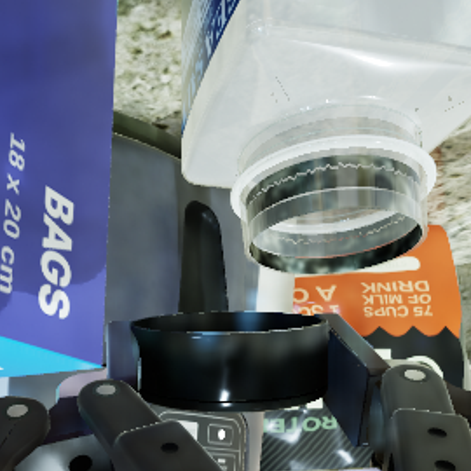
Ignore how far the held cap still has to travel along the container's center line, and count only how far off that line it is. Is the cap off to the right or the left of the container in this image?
The left

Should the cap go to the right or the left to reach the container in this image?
The right

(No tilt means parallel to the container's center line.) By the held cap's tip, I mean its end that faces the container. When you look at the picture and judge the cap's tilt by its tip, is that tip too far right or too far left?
The tip is too far right.

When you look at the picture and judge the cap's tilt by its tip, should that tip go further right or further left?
The tip should go further left.

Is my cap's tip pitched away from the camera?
No.

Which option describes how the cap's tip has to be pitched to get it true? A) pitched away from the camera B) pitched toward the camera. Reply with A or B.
A
